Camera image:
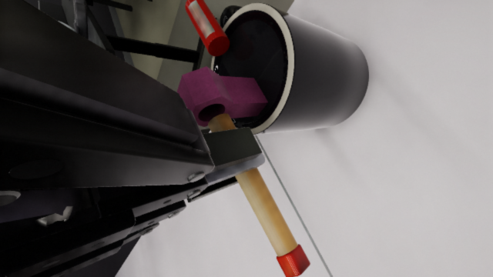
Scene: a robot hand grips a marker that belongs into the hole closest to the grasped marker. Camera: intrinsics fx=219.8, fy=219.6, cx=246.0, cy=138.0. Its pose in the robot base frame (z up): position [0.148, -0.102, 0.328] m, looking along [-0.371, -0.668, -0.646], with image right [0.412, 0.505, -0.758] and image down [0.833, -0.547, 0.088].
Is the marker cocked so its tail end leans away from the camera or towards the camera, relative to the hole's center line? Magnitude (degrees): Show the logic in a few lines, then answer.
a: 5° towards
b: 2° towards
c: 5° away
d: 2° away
If it were straight, the marker would be seen about 61° from end-on
It's seen about 66° from end-on
Its tail end leans 66 - 61 = 5° away from the camera, so its leading end points towards the camera
Answer: c
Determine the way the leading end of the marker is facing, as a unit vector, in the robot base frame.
[-1.00, 0.03, 0.09]
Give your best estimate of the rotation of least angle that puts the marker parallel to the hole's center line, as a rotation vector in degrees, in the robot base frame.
[0, -5, 1]
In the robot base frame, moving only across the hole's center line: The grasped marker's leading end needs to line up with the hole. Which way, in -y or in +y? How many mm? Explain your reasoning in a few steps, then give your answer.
Move right ≈ -1.6 mm, along [0.00, 0.62, -0.78]
Move away from the camera ≈ -8.6 mm, along [0.00, -0.78, -0.62]
y: -1.6 × 0.62 + -8.6 × -0.78 = 5.7 mm
Answer: +y, 5.7 mm
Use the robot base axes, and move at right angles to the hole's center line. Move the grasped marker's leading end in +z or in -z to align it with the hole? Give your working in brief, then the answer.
Move right ≈ -1.6 mm, along [0.00, 0.62, -0.78]
Move away from the camera ≈ -8.6 mm, along [0.00, -0.78, -0.62]
z: -1.6 × -0.78 + -8.6 × -0.62 = 6.6 mm
Answer: +z
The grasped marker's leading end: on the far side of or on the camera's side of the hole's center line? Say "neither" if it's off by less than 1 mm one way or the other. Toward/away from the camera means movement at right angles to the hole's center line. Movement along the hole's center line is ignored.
far side
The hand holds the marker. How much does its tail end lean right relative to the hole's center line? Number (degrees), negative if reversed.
3
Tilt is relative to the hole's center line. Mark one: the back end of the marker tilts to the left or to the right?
right
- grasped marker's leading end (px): (218, 120)
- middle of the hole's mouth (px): (211, 112)
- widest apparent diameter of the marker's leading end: 23 px
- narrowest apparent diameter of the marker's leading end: 10 px
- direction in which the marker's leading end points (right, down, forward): [-0.47, -0.83, 0.29]
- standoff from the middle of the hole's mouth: 1.0 mm
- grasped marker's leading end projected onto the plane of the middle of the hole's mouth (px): (218, 119)
